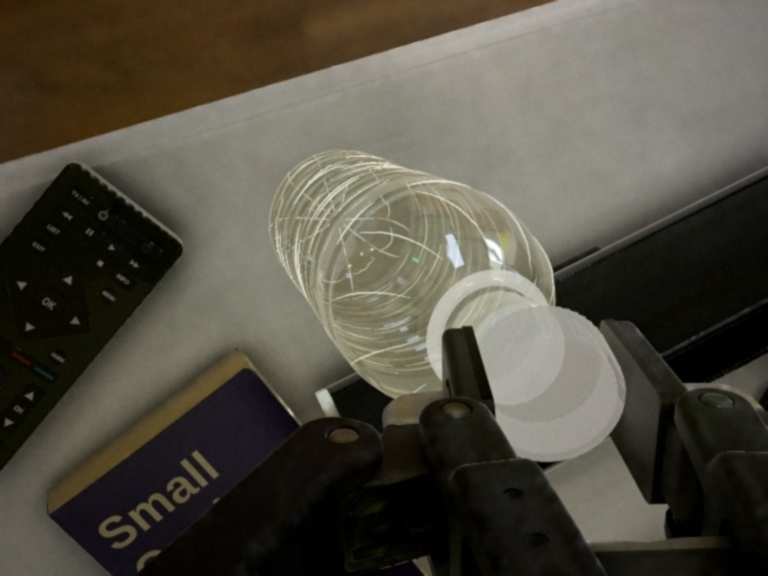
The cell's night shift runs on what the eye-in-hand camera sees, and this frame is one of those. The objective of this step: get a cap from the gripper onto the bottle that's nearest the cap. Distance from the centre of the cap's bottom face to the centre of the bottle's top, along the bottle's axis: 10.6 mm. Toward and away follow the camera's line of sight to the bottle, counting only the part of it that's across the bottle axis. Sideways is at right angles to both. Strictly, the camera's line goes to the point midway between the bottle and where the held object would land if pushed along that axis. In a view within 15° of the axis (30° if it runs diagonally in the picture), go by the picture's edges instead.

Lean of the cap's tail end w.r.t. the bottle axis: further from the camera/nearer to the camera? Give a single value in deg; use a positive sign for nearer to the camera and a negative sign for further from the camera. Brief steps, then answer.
Leading end at [539, 369]
10 mm back along its center line: [549, 392]
If it were straight, that would be at [563, 386]
The difference has a component of 5.7 px nearer to the camera
At about 4.27 px/mm, that's 5.7 / 4.27 = 1.3 mm
Its tail end leans asin(1.3 / 10) = 7° that way, so its leading end points further from the camera
=> 7
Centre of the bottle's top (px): [516, 355]
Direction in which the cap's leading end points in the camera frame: [0.00, -0.37, 0.93]
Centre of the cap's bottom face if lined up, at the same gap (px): [538, 371]
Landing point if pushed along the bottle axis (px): [518, 352]
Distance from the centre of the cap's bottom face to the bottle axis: 0.6 mm
